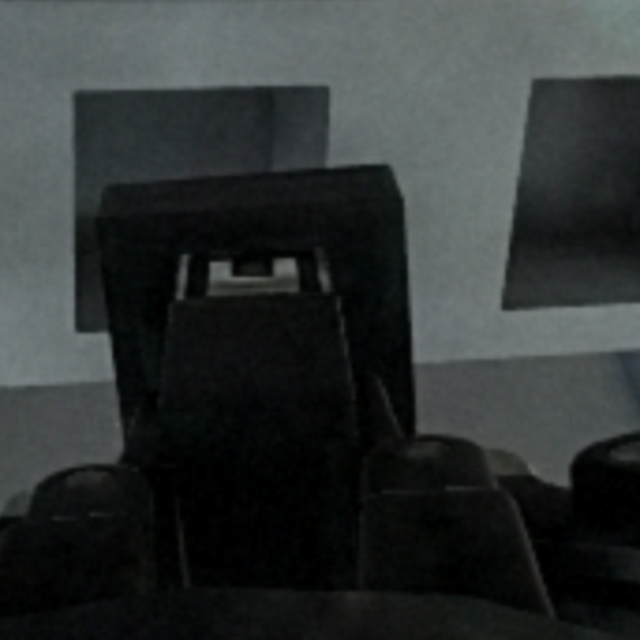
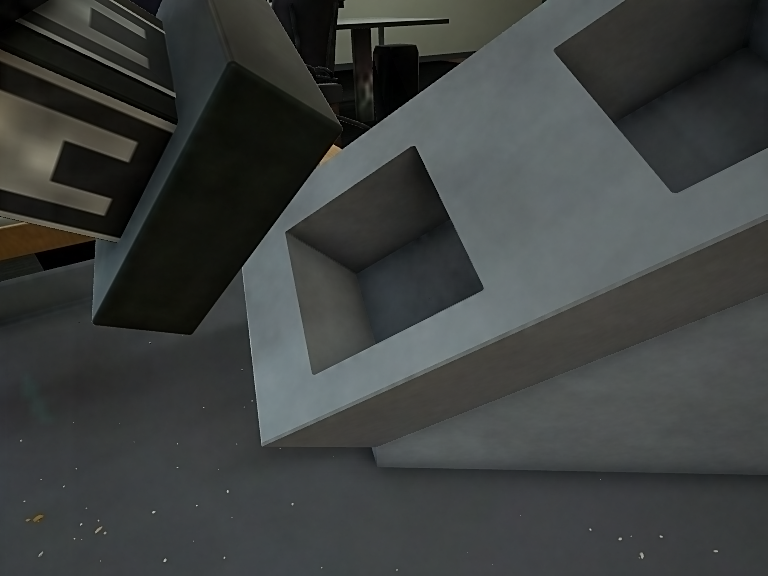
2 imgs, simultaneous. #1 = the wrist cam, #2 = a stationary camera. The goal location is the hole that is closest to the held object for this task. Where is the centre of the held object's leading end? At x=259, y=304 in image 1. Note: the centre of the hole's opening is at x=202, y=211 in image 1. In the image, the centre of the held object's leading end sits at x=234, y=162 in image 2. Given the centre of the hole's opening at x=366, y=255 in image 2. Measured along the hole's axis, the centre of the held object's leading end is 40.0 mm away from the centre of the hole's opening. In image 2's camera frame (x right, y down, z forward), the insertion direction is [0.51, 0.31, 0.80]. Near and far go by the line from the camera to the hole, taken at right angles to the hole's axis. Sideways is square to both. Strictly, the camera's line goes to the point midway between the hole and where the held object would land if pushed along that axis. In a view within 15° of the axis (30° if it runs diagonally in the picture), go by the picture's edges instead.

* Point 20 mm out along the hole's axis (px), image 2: x=312, y=218
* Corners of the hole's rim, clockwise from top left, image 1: x=72, y=91, x=336, y=83, x=317, y=320, x=73, y=333
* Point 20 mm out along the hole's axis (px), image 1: x=227, y=255
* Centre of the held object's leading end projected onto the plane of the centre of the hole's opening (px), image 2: x=366, y=253
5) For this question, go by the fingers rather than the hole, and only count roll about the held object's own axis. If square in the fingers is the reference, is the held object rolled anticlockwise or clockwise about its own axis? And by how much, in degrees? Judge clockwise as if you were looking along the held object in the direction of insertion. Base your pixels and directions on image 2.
Clockwise, 1°
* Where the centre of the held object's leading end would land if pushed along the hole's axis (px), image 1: x=203, y=210
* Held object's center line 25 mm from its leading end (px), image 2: x=43, y=83
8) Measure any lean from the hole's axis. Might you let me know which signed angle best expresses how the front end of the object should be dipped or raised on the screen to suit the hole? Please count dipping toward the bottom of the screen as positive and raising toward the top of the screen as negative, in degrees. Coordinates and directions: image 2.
+12°
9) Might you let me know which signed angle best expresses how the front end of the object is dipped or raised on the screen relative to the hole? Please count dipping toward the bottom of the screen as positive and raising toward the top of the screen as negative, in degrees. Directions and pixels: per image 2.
-12°
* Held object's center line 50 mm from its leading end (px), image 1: x=260, y=487
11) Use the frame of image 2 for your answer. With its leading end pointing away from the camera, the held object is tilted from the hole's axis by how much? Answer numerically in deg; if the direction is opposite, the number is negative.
-7
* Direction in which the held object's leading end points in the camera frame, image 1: [0.09, -0.43, 0.90]
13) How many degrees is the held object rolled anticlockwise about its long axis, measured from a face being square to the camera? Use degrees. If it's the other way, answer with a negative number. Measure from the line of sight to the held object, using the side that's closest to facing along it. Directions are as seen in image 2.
-29
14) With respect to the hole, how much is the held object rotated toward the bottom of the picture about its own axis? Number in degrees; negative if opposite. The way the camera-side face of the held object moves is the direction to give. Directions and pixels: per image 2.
-7
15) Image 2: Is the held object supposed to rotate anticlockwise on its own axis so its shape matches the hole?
No
